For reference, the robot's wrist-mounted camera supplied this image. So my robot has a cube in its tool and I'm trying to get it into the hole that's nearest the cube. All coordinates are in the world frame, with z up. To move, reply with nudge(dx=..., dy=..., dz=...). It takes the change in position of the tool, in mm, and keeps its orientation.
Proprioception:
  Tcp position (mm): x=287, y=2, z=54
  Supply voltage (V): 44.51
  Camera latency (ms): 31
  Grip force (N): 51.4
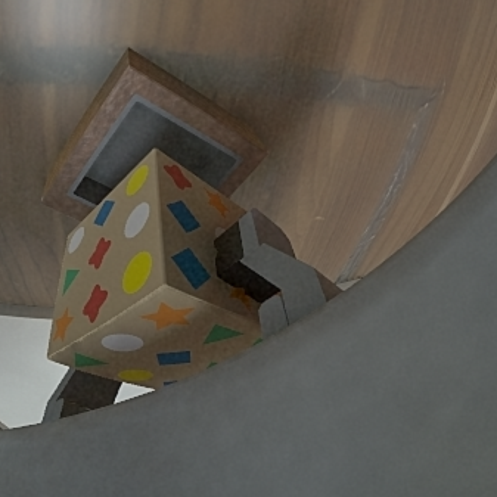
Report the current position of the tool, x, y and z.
x=287, y=2, z=54

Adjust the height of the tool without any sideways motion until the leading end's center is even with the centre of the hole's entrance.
nudge(dx=0, dy=0, dz=-32)
